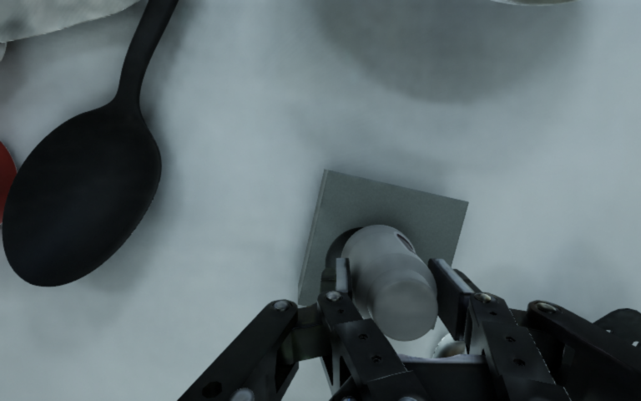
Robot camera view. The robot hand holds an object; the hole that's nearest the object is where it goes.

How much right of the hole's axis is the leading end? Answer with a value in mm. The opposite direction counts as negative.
8.6
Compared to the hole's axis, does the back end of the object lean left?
Yes
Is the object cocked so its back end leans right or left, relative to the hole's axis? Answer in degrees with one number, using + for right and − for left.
-5.8
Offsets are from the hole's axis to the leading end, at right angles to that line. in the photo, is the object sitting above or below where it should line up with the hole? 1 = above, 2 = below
1
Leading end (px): (377,260)
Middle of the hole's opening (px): (361,263)
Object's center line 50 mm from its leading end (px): (393,290)
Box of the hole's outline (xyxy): [325, 227, 397, 298]
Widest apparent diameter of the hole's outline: 74 px
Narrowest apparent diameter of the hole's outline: 70 px
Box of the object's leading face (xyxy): [340, 224, 413, 296]
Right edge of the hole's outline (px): (398,262)
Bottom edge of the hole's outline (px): (361,299)
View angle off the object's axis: 17.9°
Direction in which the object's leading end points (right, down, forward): [0.03, -0.09, 1.00]
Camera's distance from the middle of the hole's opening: 20.5 cm
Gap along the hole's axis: 5.3 mm
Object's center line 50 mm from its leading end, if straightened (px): (403,293)
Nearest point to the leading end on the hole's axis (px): (363,266)
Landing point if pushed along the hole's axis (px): (375,258)
